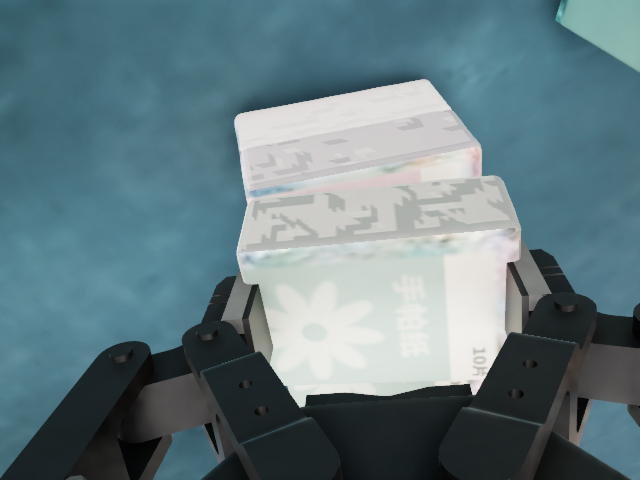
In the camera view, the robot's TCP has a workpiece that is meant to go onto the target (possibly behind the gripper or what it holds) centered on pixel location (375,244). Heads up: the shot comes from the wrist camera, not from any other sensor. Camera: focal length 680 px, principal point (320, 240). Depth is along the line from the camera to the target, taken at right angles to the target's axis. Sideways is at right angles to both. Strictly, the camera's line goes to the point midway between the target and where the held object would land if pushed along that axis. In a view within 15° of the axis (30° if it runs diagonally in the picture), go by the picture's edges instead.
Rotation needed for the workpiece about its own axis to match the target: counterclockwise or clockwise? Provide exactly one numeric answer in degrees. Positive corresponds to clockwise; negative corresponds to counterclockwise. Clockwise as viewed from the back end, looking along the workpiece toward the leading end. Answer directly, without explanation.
0

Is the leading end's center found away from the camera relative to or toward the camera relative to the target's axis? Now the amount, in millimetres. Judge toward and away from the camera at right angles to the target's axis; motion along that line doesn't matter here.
0 mm

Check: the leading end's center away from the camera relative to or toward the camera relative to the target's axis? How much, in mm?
0 mm

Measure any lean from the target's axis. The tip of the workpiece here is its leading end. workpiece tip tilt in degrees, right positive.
11

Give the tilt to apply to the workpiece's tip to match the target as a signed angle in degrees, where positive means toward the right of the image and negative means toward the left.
-11°

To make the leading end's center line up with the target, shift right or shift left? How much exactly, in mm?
0 mm

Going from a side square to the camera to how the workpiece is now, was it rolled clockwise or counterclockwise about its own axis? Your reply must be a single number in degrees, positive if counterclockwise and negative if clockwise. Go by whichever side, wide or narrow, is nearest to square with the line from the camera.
1

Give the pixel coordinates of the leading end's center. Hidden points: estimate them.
(381, 259)

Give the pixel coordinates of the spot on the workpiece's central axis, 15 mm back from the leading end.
(383, 292)

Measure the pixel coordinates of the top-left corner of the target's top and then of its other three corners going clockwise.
(247, 193), (485, 146), (483, 288), (278, 331)

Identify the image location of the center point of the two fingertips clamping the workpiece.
(381, 277)

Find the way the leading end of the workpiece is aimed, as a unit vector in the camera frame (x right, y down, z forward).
[0.03, -0.58, 0.82]

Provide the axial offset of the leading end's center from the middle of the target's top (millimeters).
8

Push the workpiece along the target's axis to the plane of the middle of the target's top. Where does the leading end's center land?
(375, 244)

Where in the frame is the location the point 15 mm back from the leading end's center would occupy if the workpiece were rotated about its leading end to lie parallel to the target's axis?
(393, 291)
